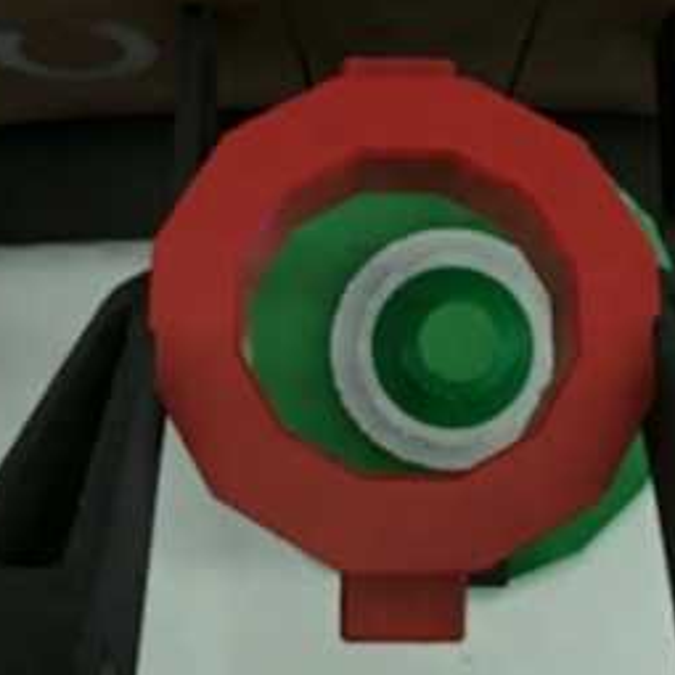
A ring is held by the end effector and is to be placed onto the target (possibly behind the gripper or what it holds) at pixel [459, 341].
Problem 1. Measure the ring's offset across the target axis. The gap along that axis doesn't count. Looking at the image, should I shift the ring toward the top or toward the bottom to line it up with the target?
Shift it toward the top of the image.
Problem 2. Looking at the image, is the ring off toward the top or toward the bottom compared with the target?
It's off toward the bottom of the image.
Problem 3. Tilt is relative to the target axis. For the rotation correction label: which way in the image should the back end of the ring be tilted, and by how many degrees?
Left, 3.1°
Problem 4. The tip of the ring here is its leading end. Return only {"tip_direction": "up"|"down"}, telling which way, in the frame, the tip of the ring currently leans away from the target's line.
{"tip_direction": "down"}
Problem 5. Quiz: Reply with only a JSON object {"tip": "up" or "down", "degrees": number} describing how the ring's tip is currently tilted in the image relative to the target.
{"tip": "down", "degrees": 10.0}
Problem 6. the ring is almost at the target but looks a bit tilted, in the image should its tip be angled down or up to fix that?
its tip should be angled up.
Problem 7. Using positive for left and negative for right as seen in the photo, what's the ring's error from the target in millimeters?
+10 mm
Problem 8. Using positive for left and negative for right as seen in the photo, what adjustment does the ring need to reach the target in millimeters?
-10 mm
